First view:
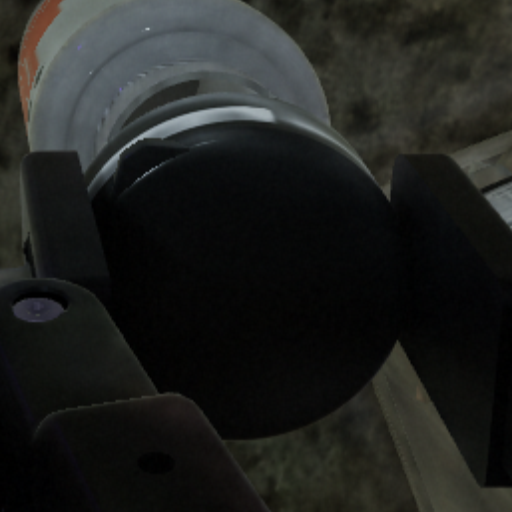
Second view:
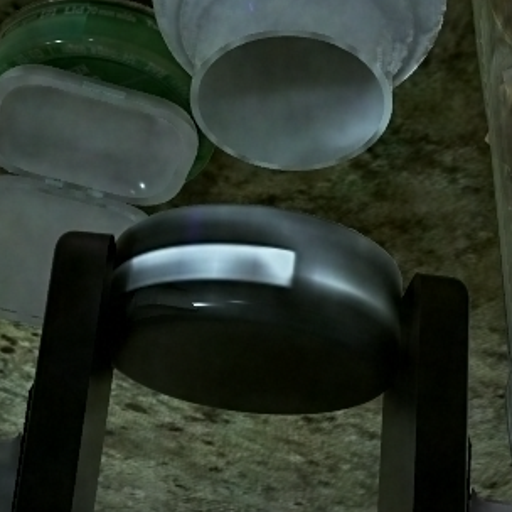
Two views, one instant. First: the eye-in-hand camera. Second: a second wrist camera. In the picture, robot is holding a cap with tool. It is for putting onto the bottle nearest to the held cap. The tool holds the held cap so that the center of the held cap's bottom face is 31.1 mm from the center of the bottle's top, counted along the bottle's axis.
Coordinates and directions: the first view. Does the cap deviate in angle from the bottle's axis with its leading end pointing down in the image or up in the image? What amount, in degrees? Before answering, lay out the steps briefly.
Leading end at (222, 241)
10 mm back along its center line: (235, 278)
If it were straight, that would be at (238, 265)
The difference has a component of 12.8 px down in the image
At about 8.22 px/mm, that's 12.8 / 8.22 = 1.6 mm
Its back end leans asin(1.6 / 10) = 9° that way, so its leading end points up in the image
Answer: up, 9°

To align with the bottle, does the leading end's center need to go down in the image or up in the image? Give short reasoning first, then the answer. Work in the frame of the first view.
Leading end at (222, 241), bottle at (205, 176)
Gap along the axis ≈ 31.1 mm
Pushed straight on, it lands at (184, 180)
Its miss has a component of 4.8 px down in the image
Scale that way ≈ 6.6 px/mm
Offset = 4.8 / 6.6 = 0.7 mm
Answer: up

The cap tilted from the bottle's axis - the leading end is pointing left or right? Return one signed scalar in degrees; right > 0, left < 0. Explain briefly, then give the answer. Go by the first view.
Leading end at (222, 241)
10 mm back along its center line: (235, 278)
If it were straight, that would be at (238, 265)
The difference has a component of 1.7 px left
At about 8.39 px/mm, that's 1.7 / 8.39 = 0.2 mm
Its back end leans asin(0.2 / 10) = 1° that way, so its leading end points right
Answer: +1
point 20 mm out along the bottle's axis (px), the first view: (230, 211)
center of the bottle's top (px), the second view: (289, 105)
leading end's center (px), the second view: (256, 272)
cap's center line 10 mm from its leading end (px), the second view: (248, 339)
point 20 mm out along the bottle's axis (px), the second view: (282, 207)
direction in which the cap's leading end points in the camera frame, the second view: [0.12, -0.88, 0.45]
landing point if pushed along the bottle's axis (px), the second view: (270, 106)

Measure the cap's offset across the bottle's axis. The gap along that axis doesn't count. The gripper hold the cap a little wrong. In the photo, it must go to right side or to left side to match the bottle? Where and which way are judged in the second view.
Right side

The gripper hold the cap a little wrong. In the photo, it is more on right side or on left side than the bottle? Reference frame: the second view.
Left side
